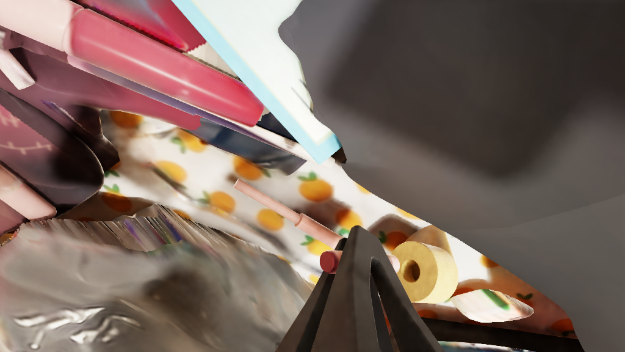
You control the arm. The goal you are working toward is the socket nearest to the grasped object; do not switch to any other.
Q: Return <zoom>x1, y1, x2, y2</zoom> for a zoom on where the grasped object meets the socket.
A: <zoom>350, 220, 450, 320</zoom>
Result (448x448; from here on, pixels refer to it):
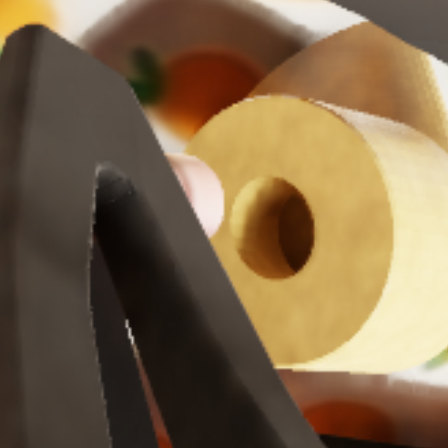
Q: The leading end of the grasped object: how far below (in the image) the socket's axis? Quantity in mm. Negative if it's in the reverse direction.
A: -1.6
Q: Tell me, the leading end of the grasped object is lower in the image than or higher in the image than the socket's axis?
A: higher
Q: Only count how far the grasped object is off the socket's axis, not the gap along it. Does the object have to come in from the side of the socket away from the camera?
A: No
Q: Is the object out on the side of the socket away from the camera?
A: No
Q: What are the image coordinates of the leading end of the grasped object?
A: (188, 198)
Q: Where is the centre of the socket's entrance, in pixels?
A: (271, 227)
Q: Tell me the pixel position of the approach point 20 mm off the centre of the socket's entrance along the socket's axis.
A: (168, 211)
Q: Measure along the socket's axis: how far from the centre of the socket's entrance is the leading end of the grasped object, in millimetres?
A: 20.1 mm
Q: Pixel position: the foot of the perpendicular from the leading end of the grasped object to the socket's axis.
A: (167, 211)
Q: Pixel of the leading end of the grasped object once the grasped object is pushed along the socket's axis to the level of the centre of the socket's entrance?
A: (292, 215)
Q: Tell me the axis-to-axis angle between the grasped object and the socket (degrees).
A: 5°
